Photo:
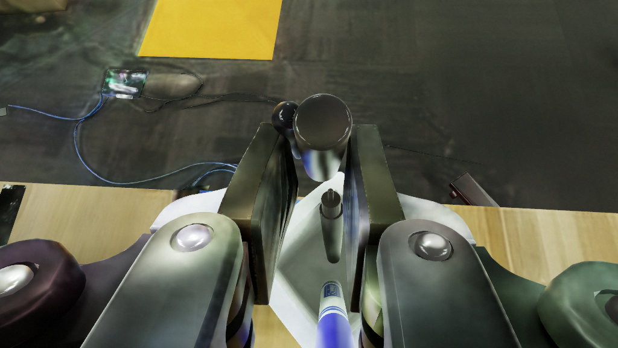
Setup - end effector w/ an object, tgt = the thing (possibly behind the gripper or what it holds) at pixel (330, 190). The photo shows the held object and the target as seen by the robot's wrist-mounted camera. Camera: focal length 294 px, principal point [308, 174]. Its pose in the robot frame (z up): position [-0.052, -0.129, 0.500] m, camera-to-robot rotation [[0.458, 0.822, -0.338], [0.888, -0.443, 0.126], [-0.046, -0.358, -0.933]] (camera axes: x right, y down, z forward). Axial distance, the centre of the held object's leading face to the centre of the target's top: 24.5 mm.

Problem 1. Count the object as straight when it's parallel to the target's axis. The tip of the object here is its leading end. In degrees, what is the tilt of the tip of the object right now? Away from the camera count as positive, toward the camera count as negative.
+13.2°
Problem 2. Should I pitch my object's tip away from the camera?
No.
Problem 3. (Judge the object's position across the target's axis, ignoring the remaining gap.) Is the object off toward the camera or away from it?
away
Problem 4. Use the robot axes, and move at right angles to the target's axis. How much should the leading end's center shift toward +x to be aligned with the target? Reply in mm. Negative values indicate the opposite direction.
3.4
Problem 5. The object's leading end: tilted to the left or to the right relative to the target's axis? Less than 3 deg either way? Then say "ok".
ok
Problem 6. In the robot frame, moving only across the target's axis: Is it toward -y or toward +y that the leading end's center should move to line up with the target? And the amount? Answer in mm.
2.5 mm +y
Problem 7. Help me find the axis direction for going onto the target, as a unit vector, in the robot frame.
[0.00, 0.00, -1.00]
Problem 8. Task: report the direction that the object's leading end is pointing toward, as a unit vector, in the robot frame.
[-0.20, 0.10, -0.97]
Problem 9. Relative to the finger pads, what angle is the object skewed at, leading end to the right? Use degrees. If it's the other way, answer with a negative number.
0.4
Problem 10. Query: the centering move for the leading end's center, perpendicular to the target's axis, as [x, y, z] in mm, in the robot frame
[3.4, 2.5, 0.0]
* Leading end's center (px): [321, 165]
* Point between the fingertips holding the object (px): [322, 162]
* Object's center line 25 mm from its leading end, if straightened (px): [321, 131]
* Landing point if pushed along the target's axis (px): [321, 186]
